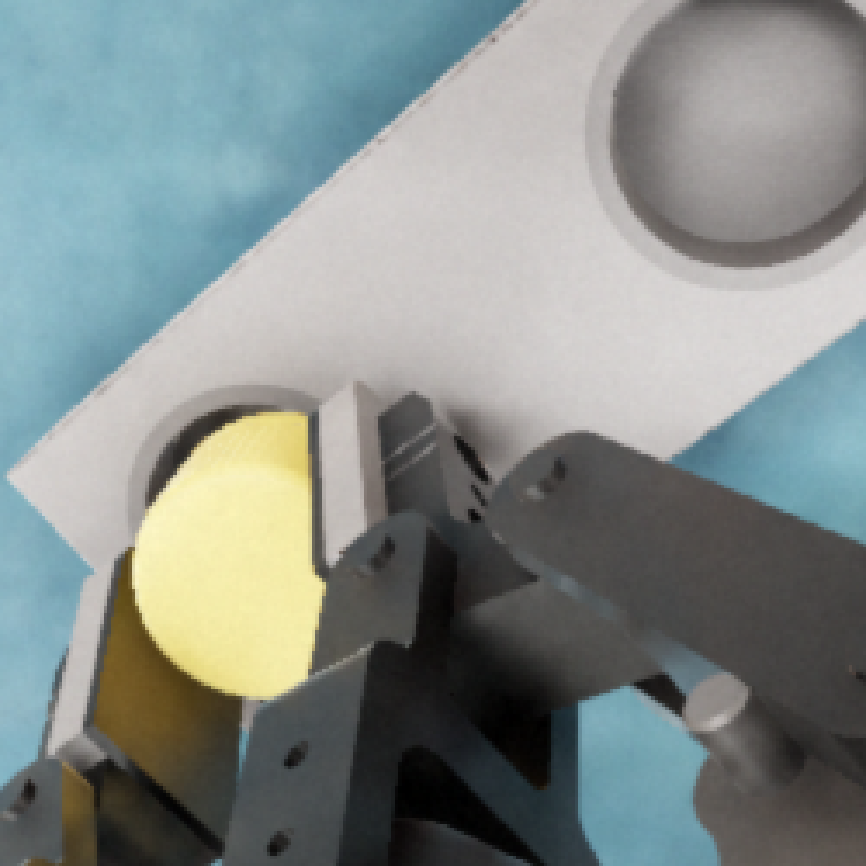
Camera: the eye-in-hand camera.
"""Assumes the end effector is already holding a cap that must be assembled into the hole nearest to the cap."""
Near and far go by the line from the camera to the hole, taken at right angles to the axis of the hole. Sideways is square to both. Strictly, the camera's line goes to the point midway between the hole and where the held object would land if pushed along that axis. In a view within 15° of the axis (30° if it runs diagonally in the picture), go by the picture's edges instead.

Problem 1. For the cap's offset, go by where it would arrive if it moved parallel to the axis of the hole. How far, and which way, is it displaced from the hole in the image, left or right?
3.0 mm right

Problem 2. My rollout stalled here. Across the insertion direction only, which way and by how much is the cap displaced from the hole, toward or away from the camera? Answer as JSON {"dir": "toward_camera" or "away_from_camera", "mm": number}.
{"dir": "toward_camera", "mm": 2.0}

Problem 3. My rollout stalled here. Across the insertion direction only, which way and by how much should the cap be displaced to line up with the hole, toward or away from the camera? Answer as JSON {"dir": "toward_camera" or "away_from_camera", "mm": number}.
{"dir": "away_from_camera", "mm": 2.0}

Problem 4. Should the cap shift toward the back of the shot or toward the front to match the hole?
Toward the back

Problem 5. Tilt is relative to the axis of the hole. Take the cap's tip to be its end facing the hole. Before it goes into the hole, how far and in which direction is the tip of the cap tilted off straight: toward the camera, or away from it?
4° away from the camera

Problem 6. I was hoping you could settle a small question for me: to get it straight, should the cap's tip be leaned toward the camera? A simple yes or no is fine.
Yes

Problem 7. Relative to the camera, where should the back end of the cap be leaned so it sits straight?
Away from the camera
